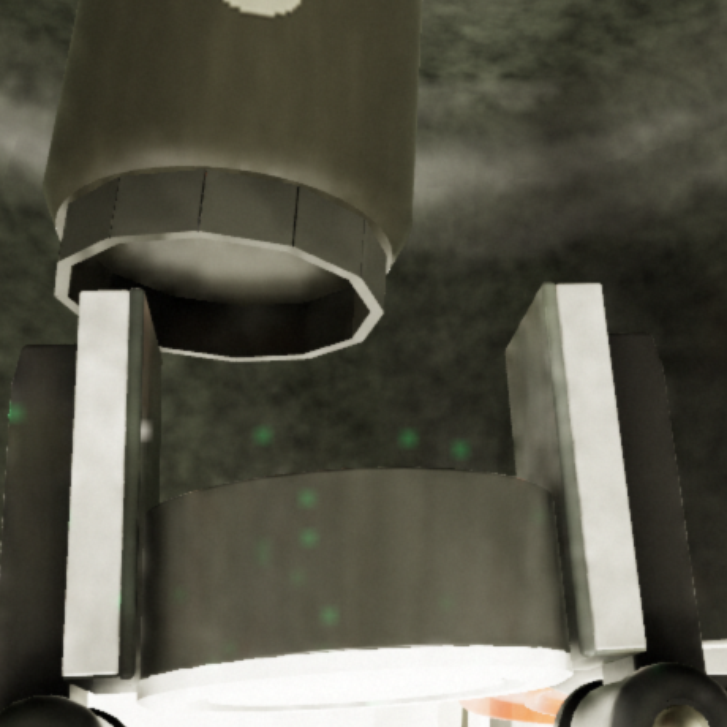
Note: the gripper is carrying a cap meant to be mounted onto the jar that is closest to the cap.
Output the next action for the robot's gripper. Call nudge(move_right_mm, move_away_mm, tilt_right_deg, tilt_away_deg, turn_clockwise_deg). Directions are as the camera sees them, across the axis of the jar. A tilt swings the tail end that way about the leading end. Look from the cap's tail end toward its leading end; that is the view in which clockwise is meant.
nudge(-15.4, 2.4, -6, -1, 0)
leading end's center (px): (348, 516)
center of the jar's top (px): (218, 304)
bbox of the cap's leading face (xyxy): [138, 465, 552, 555]
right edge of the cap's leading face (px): (550, 508)
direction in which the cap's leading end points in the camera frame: [-0.07, -0.92, 0.40]
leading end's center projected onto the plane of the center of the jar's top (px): (362, 308)
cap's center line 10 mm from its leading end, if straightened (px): (342, 619)
